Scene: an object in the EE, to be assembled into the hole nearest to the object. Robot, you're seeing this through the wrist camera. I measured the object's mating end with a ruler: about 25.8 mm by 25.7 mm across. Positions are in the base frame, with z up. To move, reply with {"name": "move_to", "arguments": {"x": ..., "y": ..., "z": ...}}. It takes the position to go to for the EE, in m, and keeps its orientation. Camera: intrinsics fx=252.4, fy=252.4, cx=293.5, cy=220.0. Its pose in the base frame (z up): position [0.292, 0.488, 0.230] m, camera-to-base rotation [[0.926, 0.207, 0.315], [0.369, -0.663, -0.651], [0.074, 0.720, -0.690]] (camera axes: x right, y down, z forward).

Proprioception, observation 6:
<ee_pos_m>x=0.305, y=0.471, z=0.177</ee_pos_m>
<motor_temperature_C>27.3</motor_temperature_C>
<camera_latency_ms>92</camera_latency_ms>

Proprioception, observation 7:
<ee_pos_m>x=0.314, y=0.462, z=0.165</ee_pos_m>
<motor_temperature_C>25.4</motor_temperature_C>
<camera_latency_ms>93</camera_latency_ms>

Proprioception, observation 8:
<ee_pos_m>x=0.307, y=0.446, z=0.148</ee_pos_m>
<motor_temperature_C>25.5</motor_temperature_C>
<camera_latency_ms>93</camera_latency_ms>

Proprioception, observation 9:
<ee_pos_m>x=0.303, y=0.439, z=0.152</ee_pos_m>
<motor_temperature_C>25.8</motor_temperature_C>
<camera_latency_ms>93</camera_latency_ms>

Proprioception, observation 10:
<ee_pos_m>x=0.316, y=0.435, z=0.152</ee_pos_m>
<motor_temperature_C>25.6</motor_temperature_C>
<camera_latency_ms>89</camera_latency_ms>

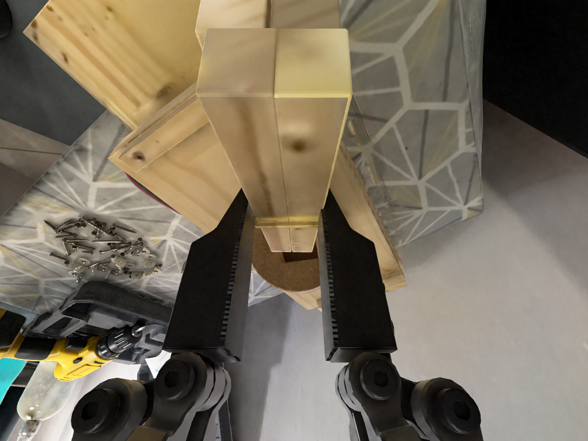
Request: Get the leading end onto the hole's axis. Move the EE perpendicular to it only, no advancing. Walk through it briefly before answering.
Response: Now at x=0.316, y=0.435, z=0.152
Move by x=0.002, y=0.000, z=0.002
x: 0.316 + 0.002 = 0.318
y: 0.435 + 0.000 = 0.435
z: 0.152 + 0.002 = 0.154
=> {"name": "move_to", "arguments": {"x": 0.318, "y": 0.435, "z": 0.154}}
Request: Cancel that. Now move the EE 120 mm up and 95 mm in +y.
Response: {"name": "move_to", "arguments": {"x": 0.316, "y": 0.530, "z": 0.272}}
